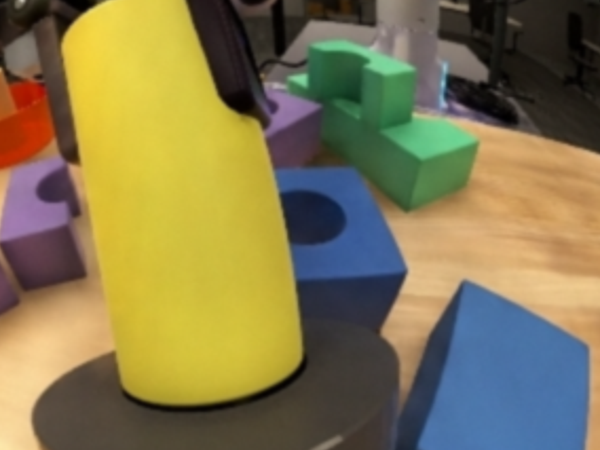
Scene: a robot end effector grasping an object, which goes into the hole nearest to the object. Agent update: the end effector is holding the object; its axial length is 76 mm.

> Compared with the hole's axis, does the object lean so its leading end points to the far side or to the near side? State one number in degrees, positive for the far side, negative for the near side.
-1

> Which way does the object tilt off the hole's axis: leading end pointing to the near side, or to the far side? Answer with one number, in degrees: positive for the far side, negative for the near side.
-1
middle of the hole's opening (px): (212, 369)
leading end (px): (211, 368)
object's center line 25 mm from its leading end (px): (191, 252)
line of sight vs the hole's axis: 69 degrees

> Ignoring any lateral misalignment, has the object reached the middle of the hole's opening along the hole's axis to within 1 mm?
yes
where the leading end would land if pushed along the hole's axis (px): (211, 369)
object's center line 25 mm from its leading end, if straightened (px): (192, 252)
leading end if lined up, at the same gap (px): (212, 367)
